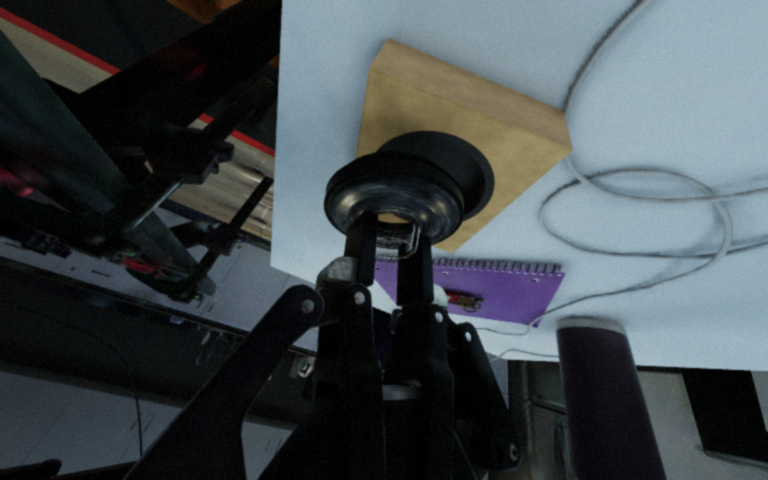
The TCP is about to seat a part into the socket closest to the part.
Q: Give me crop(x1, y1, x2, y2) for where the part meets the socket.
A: crop(260, 0, 650, 390)
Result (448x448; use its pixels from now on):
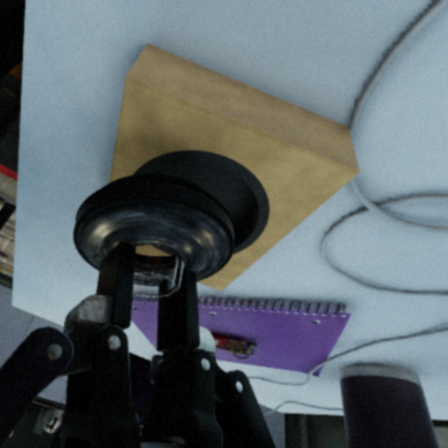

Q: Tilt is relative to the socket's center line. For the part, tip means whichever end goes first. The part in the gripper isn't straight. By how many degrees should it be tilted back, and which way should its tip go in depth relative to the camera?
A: 4°, tip away from the camera

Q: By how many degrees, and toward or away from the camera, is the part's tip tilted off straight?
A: 4 degrees, toward the camera.

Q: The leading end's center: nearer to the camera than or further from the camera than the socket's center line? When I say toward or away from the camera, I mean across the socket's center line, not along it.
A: Nearer

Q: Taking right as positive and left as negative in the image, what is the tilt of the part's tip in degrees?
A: -10°
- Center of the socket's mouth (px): (191, 216)
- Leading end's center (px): (154, 227)
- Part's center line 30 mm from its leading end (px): (149, 279)
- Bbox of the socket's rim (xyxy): [131, 160, 258, 255]
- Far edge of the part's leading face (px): (148, 261)
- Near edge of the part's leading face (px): (163, 174)
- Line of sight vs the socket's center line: 45°
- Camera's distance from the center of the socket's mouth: 17.5 cm
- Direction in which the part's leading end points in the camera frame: [0.09, -0.88, 0.46]
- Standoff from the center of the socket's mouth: 33 mm
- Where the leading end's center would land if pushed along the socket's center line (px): (167, 186)
